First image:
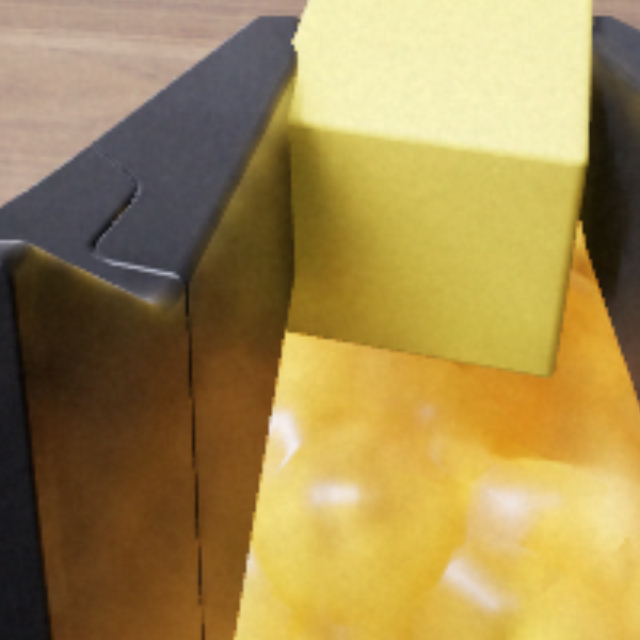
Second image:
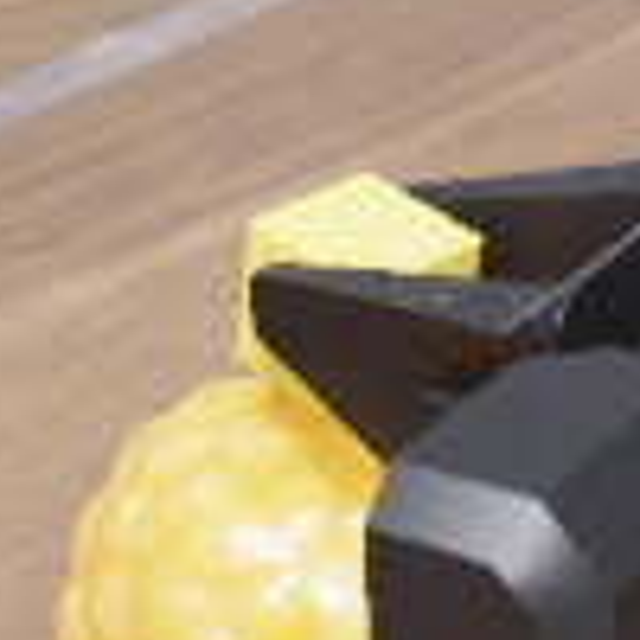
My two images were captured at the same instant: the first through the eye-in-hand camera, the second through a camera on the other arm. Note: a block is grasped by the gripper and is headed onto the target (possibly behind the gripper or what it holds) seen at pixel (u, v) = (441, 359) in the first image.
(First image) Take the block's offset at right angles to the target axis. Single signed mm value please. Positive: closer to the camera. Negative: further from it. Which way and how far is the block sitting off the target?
-2.9
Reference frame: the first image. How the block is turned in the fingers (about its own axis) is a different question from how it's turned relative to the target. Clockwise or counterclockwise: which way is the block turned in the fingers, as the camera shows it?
clockwise
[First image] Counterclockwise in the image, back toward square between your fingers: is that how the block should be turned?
Yes
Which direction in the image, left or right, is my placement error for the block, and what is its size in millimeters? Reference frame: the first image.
Left, 1.7 mm
